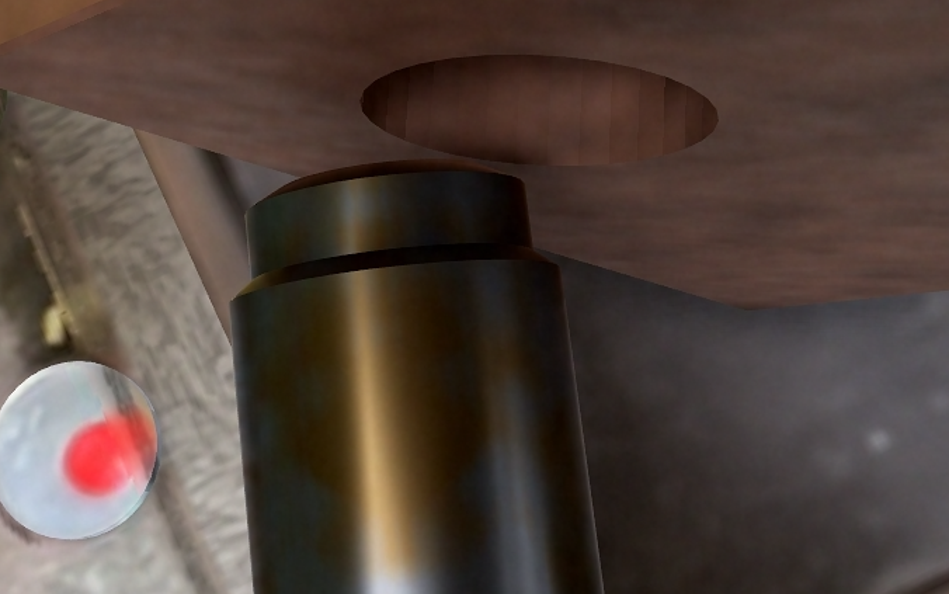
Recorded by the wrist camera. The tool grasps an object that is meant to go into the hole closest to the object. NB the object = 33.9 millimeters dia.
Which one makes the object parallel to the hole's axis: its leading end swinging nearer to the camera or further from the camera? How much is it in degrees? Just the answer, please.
5 degrees further

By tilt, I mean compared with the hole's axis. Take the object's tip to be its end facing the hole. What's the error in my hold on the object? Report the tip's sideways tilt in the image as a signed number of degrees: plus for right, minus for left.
-11°

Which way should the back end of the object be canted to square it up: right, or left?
It should be canted left.

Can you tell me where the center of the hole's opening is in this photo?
(536, 116)

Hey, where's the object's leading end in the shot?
(382, 183)

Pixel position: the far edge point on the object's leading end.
(385, 205)

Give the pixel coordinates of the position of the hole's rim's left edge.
(359, 104)

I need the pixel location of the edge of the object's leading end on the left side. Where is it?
(252, 197)

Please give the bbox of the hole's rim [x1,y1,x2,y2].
[361, 54, 718, 165]

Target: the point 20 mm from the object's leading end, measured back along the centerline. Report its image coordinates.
(404, 376)

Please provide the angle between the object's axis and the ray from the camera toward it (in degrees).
79

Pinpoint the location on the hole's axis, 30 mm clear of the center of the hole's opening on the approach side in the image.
(521, 404)

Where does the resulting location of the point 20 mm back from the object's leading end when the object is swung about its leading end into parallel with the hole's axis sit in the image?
(367, 375)

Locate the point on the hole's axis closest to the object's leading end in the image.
(532, 193)

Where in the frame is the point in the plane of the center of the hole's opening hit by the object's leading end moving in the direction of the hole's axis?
(388, 106)
